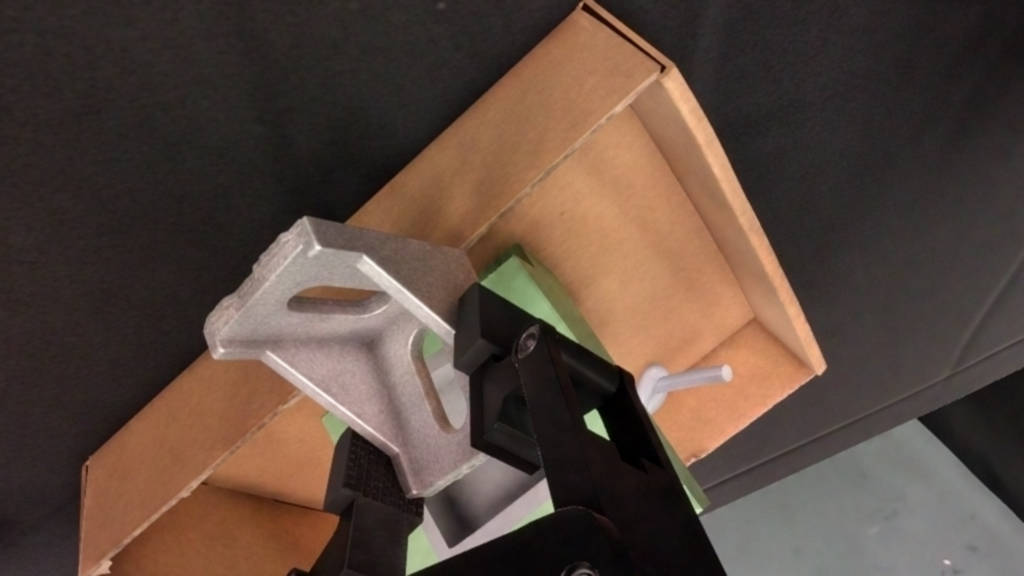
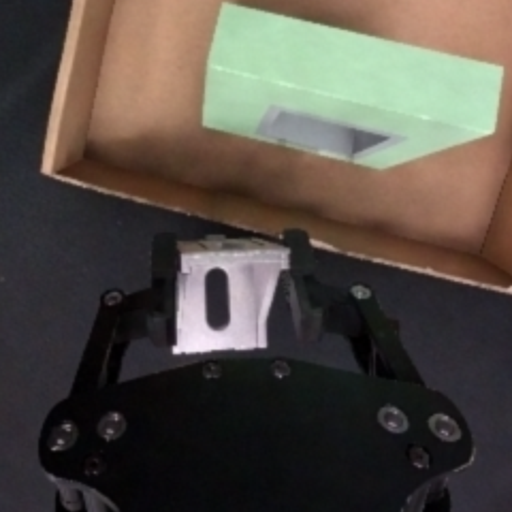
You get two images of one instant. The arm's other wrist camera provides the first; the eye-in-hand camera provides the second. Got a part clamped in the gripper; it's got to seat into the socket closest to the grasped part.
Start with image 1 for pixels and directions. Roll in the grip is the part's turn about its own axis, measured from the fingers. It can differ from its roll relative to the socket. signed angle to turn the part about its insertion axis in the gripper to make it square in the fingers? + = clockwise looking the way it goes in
-9°
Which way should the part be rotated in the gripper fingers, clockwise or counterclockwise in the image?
Counterclockwise
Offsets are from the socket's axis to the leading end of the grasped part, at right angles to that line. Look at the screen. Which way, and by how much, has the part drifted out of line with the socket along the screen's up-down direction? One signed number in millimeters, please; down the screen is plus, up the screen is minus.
-17.7 mm
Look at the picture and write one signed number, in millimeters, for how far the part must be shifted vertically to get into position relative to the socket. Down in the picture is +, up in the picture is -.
+17.7 mm
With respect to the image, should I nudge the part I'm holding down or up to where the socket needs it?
down
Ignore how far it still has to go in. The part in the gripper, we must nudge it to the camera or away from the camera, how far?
Away from the camera, 18.2 mm.
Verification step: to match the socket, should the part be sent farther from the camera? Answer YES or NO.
YES
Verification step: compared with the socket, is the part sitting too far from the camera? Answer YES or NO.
NO
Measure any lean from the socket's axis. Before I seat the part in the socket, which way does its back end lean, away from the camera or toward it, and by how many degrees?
Away from the camera, by 15 degrees.
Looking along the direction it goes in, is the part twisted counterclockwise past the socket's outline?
No.
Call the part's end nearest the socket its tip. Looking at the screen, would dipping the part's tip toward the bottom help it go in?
Yes
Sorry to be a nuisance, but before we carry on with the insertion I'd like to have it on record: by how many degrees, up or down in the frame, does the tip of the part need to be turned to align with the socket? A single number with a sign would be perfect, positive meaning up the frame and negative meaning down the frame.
-7°
